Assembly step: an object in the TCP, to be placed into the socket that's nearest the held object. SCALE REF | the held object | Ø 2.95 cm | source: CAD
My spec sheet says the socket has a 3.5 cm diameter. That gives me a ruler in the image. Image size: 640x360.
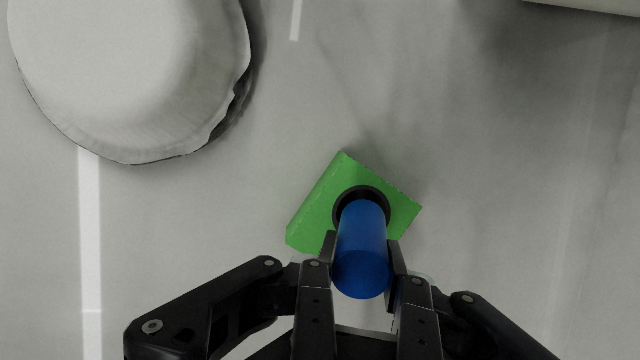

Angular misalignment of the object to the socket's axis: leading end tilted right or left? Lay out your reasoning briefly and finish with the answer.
Leading end at (362, 219)
50 mm back along its center line: (360, 262)
If it were straight, that would be at (384, 248)
The difference has a component of 22.6 px left
At about 1.91 px/mm, that's 22.6 / 1.91 = 11.8 mm
Its tail end leans asin(11.8 / 50) = 14° that way, so its leading end points right
So: Right

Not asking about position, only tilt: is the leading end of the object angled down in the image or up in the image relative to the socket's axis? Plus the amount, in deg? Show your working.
Leading end at (362, 219)
50 mm back along its center line: (360, 262)
If it were straight, that would be at (384, 248)
The difference has a component of 14.9 px down in the image
At about 1.83 px/mm, that's 14.9 / 1.83 = 8.1 mm
Its tail end leans asin(8.1 / 50) = 9° that way, so its leading end points up in the image
So: Up, 9 degrees

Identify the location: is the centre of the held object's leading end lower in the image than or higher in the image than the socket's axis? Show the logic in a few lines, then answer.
Leading end at (362, 219), socket at (361, 214)
Gap along the axis ≈ 4.3 mm
Pushed straight in, it lands at (361, 217)
Its miss has a component of 3.0 px down in the image
Scale that way ≈ 1.41 px/mm
Offset = 3.0 / 1.41 = 2.1 mm
So: Lower

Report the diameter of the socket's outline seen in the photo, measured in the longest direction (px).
51 px

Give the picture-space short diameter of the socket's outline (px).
48 px

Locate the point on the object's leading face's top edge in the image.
(363, 198)

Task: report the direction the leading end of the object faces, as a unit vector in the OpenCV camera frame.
[0.15, -0.33, 0.93]

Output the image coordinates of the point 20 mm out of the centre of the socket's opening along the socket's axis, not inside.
(368, 223)

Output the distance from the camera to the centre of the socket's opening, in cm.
21.1 cm

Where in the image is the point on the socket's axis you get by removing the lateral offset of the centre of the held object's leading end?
(362, 216)

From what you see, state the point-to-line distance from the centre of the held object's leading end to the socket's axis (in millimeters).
2.1 mm
